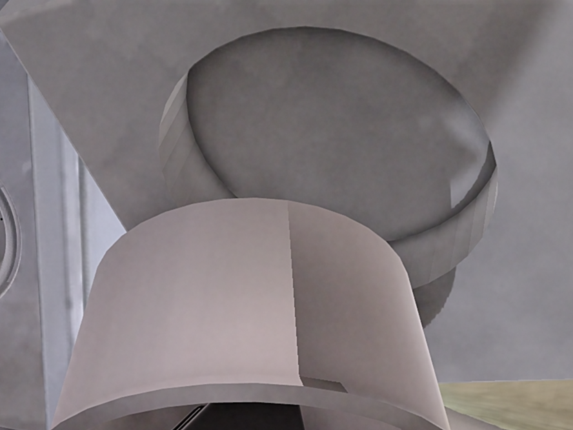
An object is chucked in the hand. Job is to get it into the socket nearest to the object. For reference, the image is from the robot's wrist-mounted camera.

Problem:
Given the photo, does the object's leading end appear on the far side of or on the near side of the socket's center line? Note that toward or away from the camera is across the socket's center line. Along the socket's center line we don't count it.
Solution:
far side
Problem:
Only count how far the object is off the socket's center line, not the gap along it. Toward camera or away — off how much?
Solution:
14 mm away from the camera.
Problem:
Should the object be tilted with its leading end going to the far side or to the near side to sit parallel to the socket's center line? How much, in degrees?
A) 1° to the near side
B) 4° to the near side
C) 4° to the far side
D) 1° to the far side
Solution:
C
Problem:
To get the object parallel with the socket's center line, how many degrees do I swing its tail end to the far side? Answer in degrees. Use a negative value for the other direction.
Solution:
-4
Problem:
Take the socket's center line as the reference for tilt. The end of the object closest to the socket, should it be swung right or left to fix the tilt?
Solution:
It should be swung right.
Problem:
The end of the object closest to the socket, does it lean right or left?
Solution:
It leans left.
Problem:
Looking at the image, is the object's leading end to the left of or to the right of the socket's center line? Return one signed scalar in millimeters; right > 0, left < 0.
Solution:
-5
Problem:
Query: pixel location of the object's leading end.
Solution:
[250, 302]
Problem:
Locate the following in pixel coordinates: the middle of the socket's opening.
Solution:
[319, 181]
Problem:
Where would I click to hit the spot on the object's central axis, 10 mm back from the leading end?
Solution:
[249, 349]
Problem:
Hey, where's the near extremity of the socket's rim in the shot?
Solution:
[372, 37]
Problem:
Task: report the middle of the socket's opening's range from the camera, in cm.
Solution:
15.9 cm
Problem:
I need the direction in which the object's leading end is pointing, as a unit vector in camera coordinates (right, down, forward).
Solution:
[0.03, -0.83, 0.56]
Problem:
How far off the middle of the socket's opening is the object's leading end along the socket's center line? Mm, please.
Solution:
21 mm
